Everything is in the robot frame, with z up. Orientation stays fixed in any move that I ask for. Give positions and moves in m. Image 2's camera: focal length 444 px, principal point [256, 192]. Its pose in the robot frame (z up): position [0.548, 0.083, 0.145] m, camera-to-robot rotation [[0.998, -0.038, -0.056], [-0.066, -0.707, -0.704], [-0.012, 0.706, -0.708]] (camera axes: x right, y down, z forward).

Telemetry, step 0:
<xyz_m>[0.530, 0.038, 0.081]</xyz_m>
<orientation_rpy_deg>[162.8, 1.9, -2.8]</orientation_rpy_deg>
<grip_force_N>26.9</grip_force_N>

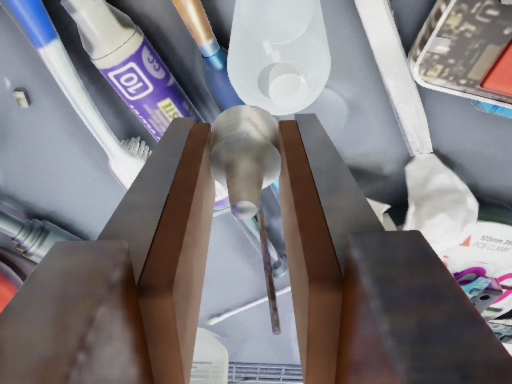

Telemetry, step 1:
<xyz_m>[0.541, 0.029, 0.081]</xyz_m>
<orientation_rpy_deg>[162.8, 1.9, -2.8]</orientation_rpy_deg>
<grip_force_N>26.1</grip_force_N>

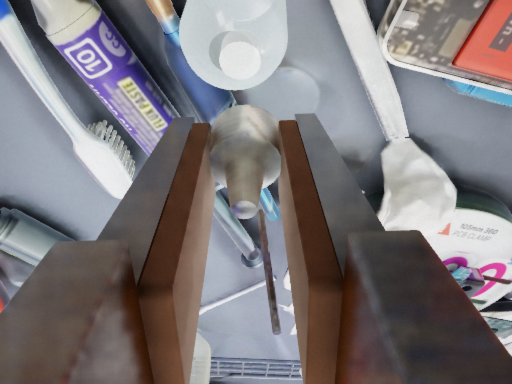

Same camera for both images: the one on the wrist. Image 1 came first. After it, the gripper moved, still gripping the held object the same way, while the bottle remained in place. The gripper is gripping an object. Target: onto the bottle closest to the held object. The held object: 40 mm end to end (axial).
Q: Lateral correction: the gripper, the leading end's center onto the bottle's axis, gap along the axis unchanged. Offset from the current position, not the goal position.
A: [-0.002, 0.001, 0.000]
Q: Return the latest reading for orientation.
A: [162.8, 1.9, -2.8]
